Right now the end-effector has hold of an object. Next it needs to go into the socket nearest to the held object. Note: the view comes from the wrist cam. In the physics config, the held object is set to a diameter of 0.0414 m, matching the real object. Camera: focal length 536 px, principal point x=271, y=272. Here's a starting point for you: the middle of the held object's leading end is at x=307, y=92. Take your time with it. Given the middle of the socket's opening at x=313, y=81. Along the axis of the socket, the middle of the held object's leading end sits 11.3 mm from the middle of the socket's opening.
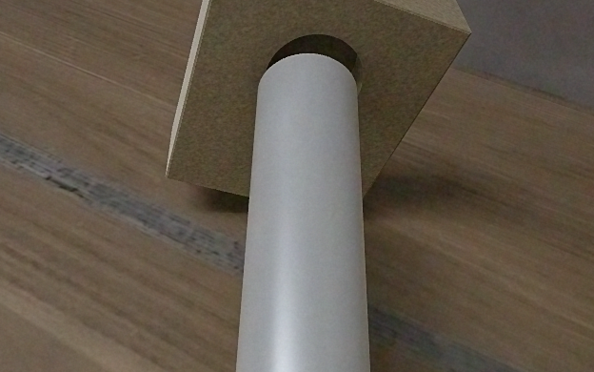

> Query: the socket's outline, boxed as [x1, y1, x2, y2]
[264, 34, 363, 122]

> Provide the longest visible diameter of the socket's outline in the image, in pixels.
100

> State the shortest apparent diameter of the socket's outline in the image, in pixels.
87

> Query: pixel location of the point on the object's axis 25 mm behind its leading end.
x=306, y=137

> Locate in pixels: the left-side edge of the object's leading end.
x=259, y=96

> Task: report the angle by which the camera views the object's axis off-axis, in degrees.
43

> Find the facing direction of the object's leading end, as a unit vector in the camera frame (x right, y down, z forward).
[0.04, -0.88, 0.48]

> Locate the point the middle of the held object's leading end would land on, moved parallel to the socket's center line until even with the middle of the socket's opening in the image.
x=305, y=77

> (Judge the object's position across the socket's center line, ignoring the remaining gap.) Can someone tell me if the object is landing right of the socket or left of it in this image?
It's landing left of it.

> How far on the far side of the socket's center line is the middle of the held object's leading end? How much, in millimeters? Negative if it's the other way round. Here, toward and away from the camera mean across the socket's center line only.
-2.9

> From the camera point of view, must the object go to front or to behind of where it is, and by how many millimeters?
To behind, 2.9 mm

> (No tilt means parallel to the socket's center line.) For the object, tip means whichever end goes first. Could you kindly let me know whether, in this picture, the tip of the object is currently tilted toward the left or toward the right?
The tip is tilted toward the right.

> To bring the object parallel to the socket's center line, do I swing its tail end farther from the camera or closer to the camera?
closer

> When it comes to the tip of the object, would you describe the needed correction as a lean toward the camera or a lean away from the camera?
Away
